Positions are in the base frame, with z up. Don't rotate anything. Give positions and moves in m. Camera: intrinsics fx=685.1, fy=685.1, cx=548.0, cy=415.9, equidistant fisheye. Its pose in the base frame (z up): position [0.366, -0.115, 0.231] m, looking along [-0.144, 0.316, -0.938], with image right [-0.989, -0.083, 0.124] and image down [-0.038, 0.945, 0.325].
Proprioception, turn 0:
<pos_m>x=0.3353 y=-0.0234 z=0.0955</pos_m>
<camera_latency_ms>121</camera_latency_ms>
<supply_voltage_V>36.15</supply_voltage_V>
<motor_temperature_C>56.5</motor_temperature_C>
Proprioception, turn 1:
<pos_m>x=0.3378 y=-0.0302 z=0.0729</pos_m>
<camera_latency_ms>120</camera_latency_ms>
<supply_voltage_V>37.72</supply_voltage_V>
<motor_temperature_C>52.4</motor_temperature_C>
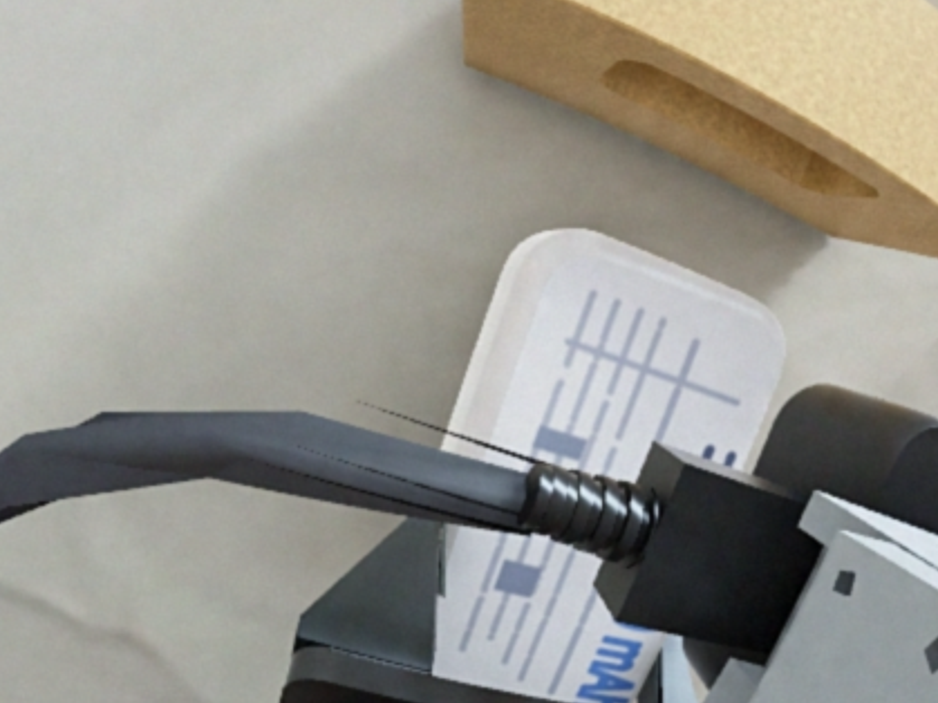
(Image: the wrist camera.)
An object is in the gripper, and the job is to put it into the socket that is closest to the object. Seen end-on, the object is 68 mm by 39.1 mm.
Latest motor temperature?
52.4 C

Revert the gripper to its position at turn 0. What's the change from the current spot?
x=-0.0025 y=0.0068 z=0.0226

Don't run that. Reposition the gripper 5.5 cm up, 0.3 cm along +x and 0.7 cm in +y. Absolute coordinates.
x=0.3408 y=-0.0232 z=0.1279
